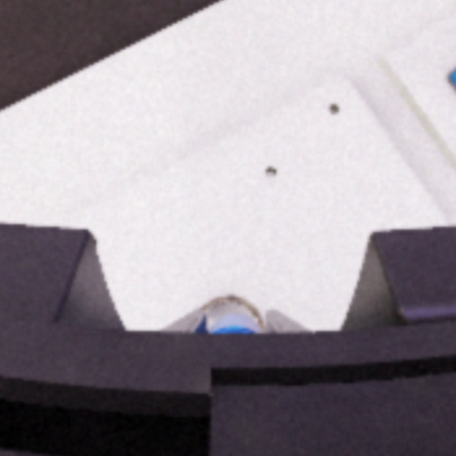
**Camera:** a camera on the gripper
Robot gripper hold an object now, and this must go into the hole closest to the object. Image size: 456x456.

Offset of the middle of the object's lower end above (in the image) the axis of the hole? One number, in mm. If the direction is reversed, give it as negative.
-3
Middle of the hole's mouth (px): (228, 329)
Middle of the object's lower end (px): (235, 340)
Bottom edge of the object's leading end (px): (235, 368)
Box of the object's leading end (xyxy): [206, 313, 264, 368]
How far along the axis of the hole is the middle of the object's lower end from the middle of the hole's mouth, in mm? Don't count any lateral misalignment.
Hard to tell from nearly end-on: probably 11 to 33 mm. A side view would settle it.
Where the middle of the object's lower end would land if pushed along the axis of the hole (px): (236, 339)
